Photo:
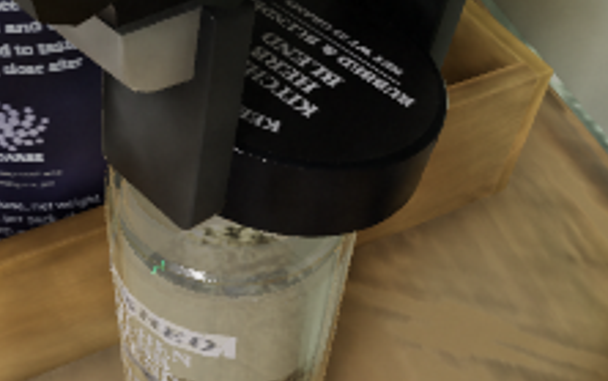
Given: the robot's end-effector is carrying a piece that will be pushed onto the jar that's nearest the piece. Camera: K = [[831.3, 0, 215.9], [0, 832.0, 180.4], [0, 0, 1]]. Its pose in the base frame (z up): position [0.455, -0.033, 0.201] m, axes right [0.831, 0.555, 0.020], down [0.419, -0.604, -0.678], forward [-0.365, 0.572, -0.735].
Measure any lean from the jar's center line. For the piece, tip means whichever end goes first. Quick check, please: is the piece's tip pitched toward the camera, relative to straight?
Yes
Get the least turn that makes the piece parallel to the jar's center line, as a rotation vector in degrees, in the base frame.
[6, -5, 0]
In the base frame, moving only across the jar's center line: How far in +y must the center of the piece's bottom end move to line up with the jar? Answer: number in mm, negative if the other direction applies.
-4.4
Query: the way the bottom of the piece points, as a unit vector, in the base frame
[-0.09, -0.11, -0.99]
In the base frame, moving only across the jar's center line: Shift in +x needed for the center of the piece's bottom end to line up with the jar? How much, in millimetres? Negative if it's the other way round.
-6.4
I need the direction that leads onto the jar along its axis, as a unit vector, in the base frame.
[0.00, 0.00, -1.00]
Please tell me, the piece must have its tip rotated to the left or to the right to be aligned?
To the right.
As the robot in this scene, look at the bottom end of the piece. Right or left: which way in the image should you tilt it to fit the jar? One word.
right
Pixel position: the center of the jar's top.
(234, 151)
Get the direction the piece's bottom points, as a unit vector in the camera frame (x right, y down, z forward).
[-0.15, 0.70, 0.70]
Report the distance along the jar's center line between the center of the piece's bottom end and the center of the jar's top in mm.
5.4 mm
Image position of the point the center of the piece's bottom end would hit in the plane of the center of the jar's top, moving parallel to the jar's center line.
(279, 151)
